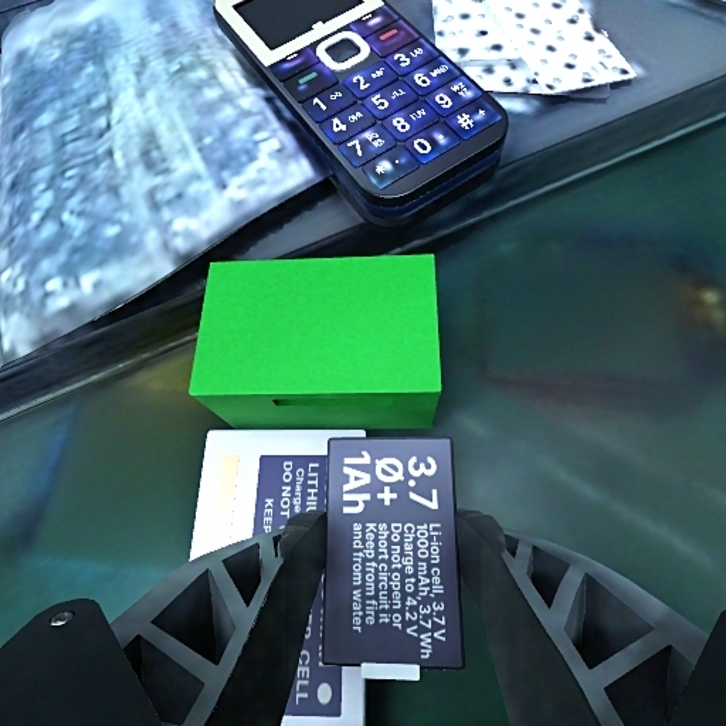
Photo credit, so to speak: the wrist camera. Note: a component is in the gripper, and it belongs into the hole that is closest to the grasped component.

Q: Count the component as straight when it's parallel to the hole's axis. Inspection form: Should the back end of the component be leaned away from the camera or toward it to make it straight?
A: The back end should be leaned 4° toward the camera.
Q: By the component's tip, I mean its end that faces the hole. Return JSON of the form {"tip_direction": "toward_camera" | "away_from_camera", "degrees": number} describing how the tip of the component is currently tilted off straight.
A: {"tip_direction": "toward_camera", "degrees": 4}
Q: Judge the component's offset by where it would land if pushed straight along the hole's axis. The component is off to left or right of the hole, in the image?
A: Right
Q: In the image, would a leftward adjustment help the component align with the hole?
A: Yes
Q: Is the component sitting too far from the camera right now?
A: No
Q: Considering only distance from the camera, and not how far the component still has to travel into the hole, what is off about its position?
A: It is too close to the camera
